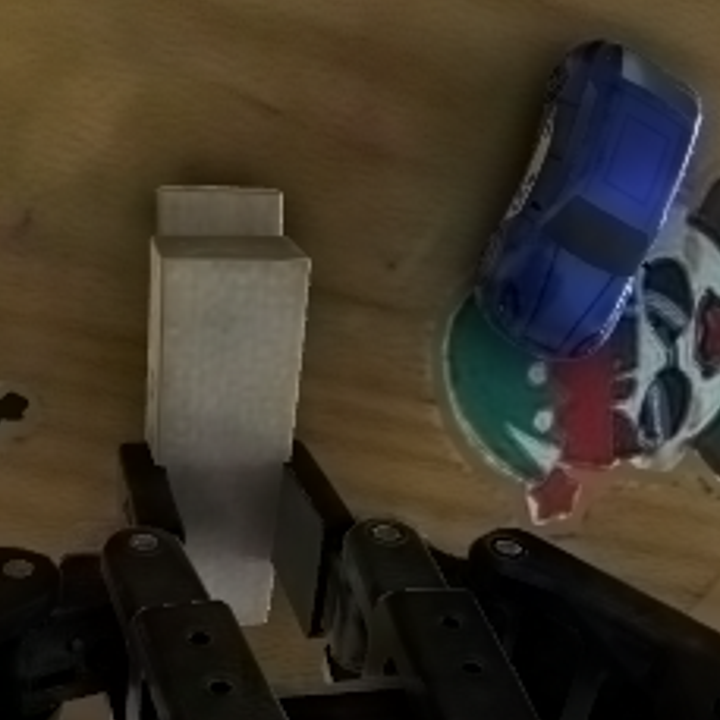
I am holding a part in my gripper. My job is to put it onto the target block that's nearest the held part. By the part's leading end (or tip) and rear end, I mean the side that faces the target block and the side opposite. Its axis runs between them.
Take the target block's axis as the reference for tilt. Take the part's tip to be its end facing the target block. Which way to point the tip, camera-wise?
Away from the camera.

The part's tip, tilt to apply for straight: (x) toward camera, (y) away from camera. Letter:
y

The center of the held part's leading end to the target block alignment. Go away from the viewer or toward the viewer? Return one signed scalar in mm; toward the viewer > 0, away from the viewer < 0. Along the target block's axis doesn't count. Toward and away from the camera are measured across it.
+6.3

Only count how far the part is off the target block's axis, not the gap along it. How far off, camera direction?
6.3 mm too far from the camera.

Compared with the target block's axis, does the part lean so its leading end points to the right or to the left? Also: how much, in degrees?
11 degrees left

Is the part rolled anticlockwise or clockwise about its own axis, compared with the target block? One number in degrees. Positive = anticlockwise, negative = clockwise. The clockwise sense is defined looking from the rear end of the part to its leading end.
0
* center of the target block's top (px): (215, 377)
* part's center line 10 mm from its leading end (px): (219, 452)
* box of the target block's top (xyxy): [148, 186, 284, 551]
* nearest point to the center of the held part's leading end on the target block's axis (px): (214, 394)
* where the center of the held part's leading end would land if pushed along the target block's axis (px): (209, 407)
